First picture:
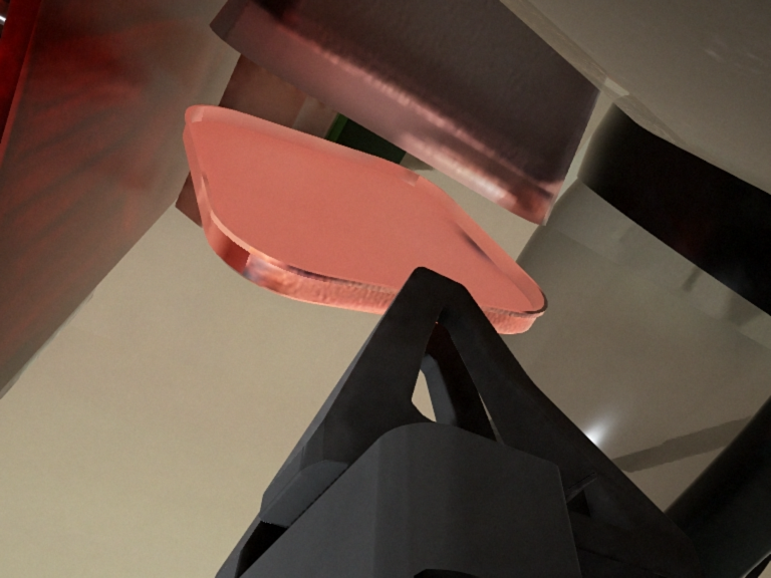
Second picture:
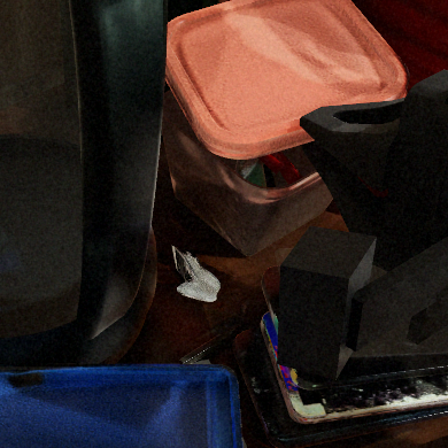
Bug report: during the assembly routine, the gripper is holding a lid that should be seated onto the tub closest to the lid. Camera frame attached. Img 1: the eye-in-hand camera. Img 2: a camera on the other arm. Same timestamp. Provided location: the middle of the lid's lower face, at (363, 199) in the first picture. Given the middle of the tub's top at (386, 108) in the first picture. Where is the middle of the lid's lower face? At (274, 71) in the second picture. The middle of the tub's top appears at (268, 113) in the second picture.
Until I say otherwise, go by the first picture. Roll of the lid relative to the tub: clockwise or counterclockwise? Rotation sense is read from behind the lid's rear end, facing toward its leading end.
clockwise

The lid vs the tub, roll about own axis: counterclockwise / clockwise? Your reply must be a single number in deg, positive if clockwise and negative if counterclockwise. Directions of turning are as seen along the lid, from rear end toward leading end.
21

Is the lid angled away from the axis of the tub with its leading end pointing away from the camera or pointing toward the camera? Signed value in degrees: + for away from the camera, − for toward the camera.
-2

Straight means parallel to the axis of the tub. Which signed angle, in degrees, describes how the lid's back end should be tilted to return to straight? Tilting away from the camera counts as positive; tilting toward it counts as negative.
-2°

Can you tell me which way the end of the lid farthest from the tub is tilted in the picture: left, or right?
Right

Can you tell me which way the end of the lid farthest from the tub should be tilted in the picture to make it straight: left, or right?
Left

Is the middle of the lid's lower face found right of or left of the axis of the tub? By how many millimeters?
right, 8 mm

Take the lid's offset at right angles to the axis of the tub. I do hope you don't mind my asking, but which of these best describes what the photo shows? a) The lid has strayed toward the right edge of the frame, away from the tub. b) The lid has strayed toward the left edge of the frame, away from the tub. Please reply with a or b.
a

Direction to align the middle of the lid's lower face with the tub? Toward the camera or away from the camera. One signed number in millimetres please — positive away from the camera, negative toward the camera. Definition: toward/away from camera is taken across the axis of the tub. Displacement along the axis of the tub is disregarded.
3

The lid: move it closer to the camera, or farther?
Farther
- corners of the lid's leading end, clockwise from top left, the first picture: (179, 92), (426, 173), (576, 323), (223, 256)
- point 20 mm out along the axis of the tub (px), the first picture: (354, 164)
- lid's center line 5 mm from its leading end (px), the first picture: (357, 212)
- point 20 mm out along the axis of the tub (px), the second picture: (276, 77)
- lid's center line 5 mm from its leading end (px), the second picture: (276, 62)
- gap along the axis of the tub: 27 mm
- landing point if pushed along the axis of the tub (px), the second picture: (263, 122)
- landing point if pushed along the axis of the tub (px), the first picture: (407, 122)
